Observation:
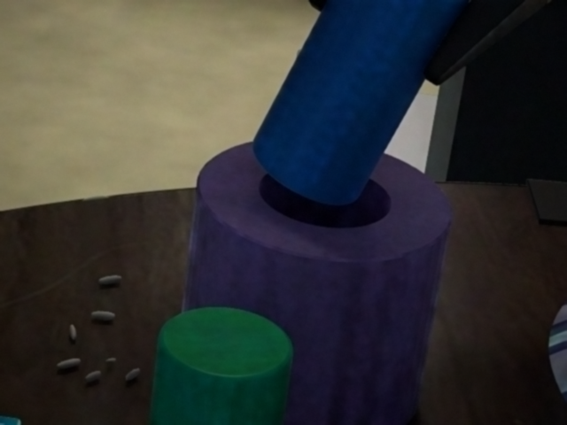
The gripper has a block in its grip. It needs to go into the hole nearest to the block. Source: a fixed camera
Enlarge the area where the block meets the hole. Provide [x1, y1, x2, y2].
[170, 0, 510, 340]
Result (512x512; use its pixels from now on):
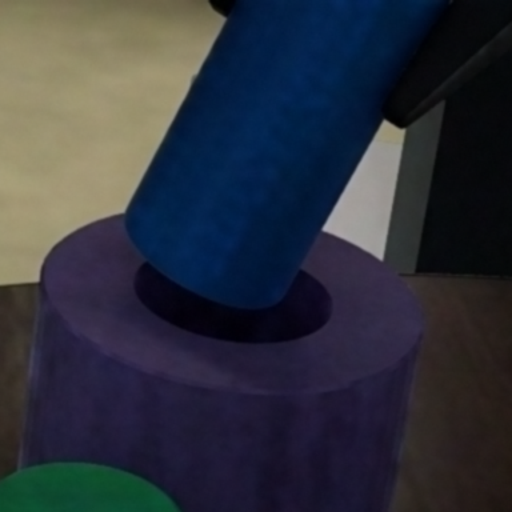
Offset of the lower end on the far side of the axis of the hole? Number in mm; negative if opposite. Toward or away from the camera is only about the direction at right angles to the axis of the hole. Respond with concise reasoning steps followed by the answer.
Lower end at [202, 257], hole at [233, 293]
Gap along the axis ≈ 6.7 mm
Pushed straight in, it lands at [197, 292]
Its miss has a component of 4.5 px closer to the camera
Scale that way ≈ 2.78 px/mm
Offset = 4.5 / 2.78 = 1.6 mm
Answer: -1.6
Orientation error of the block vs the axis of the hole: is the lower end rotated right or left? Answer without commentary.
left
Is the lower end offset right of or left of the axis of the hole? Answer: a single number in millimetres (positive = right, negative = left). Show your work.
Lower end at [202, 257], hole at [233, 293]
Gap along the axis ≈ 6.7 mm
Pushed straight in, it lands at [197, 292]
Its miss has a component of 35.7 px left
Scale that way ≈ 6.03 px/mm
Offset = 35.7 / 6.03 = 5.9 mm
Answer: -5.9
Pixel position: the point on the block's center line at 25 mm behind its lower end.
[269, 132]
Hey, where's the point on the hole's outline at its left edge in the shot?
[133, 278]
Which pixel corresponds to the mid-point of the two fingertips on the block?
[315, 73]
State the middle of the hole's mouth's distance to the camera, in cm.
54.0 cm
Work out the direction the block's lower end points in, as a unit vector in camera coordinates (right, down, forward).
[-0.43, 0.80, 0.43]
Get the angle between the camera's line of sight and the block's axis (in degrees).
66
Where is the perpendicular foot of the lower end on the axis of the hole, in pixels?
[238, 258]
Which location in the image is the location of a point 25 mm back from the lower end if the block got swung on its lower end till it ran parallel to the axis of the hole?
[222, 120]
